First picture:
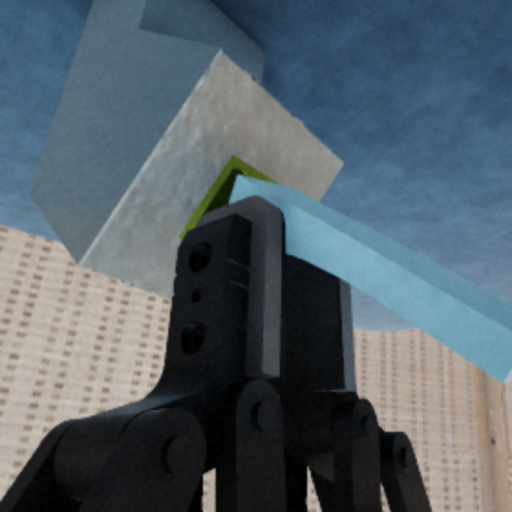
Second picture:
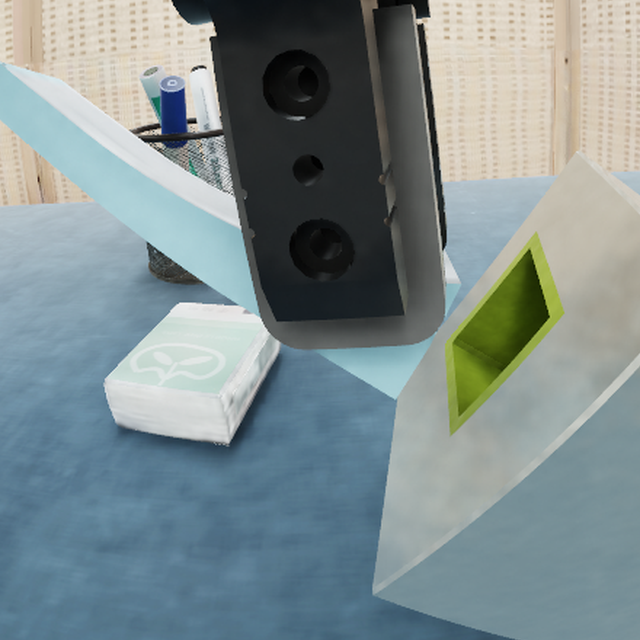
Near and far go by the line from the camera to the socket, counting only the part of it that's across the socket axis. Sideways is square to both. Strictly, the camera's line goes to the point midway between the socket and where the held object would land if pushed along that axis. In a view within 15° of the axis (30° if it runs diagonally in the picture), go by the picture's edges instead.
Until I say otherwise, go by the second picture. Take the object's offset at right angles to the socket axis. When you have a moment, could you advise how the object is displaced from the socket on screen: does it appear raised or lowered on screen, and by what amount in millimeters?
Lowered, 5.0 mm
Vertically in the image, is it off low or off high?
Low
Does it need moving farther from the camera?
Yes.
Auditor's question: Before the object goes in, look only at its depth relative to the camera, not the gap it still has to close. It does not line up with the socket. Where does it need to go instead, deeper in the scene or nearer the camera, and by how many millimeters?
Deeper in the scene, 4.7 mm
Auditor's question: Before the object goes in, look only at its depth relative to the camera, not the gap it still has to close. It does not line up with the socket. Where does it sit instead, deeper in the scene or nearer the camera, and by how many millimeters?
Nearer the camera, 4.7 mm
